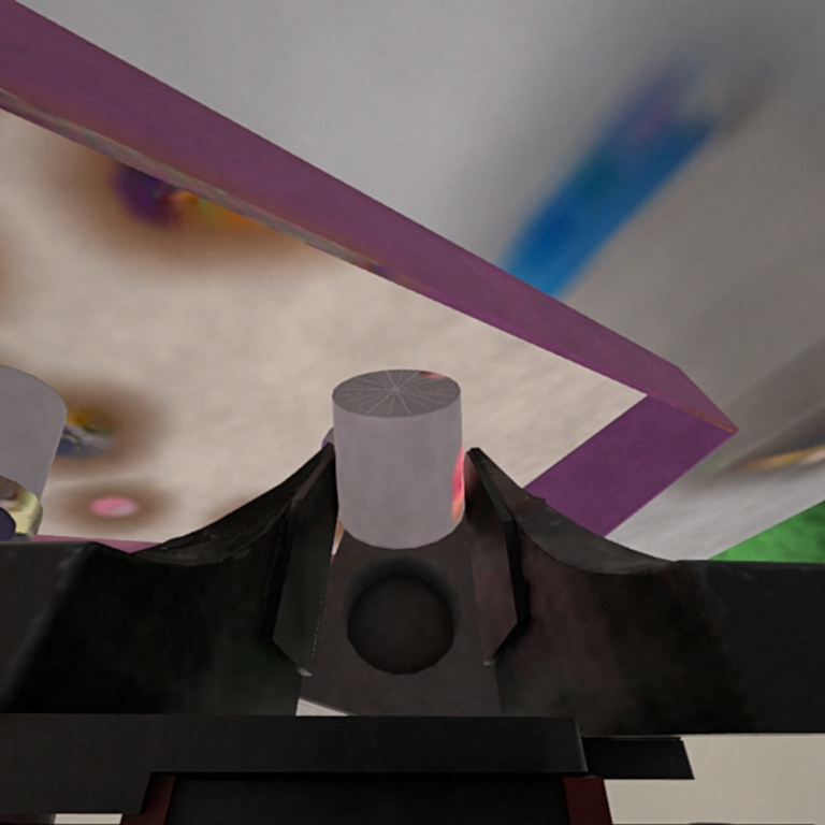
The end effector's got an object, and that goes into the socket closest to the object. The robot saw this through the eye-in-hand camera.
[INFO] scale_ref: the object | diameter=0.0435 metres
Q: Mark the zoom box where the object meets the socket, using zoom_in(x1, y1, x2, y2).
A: zoom_in(180, 310, 680, 810)
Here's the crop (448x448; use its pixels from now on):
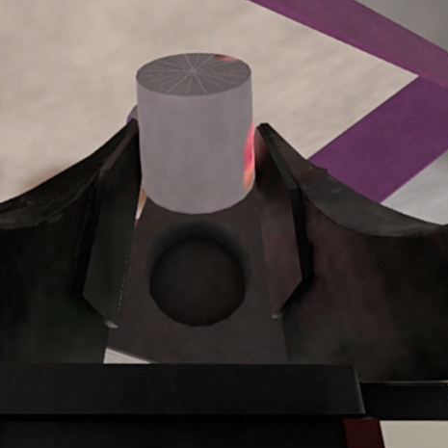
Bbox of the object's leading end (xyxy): [142, 145, 254, 213]
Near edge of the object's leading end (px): [193, 214]
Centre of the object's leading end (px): [198, 175]

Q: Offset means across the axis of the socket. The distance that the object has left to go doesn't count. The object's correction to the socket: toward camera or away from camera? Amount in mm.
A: Toward camera, 15.9 mm.

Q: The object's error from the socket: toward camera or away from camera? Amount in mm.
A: Away from camera, 15.9 mm.
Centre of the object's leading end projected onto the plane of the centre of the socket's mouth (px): [195, 232]

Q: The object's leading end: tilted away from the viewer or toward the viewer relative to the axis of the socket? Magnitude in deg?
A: 23 degrees toward

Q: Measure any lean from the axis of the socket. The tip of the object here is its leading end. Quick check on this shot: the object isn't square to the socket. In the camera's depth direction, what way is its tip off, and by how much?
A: Toward the camera, 23°
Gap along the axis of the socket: 54.2 mm
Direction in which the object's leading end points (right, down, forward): [0.03, 0.91, 0.41]
